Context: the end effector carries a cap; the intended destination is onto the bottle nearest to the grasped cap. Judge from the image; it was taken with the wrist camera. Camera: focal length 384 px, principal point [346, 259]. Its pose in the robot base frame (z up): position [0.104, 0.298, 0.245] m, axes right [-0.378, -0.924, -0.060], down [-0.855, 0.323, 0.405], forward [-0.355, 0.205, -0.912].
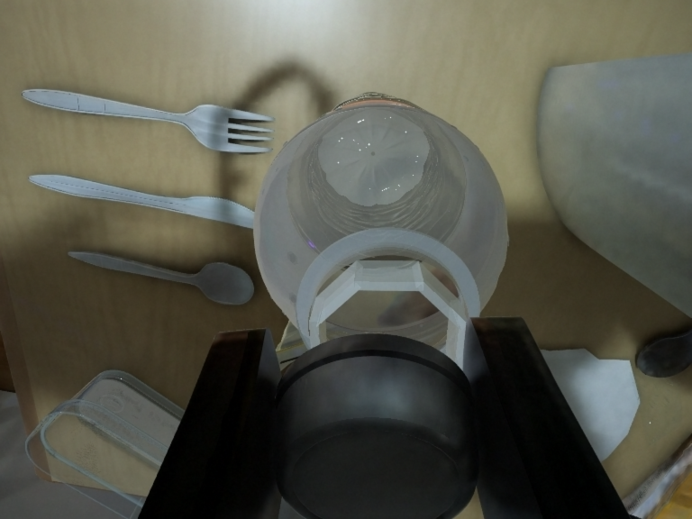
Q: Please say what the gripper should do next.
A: Swing the cap's rear end 5° towards the camera, pivoting on its leading end. Move the cap 2.4 mm right and 8.4 mm towards the camera. Then slide it straight on.
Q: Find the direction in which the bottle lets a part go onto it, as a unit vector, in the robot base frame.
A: [0.00, 0.00, -1.00]
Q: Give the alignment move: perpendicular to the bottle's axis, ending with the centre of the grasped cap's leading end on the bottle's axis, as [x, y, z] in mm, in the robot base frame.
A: [7.2, -5.0, 0.0]
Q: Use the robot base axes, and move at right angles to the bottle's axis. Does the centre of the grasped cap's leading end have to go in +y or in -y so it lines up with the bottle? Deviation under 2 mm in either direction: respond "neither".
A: -y
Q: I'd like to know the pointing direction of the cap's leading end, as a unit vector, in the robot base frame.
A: [0.09, -0.02, -1.00]
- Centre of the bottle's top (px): [387, 351]
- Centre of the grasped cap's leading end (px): [373, 411]
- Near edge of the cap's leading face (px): [369, 332]
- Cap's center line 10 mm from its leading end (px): [374, 476]
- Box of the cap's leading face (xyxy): [275, 333, 473, 471]
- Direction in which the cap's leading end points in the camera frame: [0.05, -0.48, 0.87]
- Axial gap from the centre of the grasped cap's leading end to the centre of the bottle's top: 3.4 mm
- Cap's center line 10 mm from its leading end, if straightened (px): [373, 471]
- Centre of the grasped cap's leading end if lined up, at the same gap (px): [388, 365]
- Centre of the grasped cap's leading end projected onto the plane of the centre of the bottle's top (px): [373, 394]
